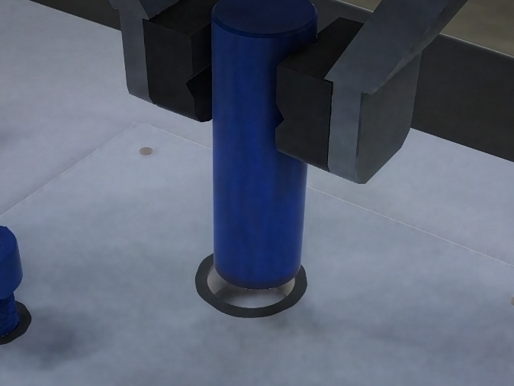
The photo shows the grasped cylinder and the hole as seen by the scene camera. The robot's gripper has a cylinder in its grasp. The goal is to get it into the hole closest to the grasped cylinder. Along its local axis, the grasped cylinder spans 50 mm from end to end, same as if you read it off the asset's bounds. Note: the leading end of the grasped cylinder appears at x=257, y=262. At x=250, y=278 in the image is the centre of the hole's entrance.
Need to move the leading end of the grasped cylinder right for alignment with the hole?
No
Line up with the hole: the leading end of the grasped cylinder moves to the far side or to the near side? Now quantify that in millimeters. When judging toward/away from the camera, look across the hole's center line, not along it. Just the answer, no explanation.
Far side, 5.2 mm
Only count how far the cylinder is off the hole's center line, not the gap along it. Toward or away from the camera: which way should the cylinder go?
Away from the camera
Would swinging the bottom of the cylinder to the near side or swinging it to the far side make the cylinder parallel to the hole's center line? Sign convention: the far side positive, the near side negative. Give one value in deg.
-0.7
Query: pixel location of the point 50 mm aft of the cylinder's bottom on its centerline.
x=264, y=10
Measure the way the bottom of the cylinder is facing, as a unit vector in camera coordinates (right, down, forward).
[0.02, 0.75, 0.66]
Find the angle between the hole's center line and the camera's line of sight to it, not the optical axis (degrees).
49.6°
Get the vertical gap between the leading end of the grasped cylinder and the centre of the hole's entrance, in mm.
8.2 mm
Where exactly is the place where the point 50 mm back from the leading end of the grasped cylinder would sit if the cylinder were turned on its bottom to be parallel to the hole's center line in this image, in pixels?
x=263, y=8
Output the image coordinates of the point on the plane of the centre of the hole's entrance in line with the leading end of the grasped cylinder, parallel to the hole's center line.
x=256, y=296
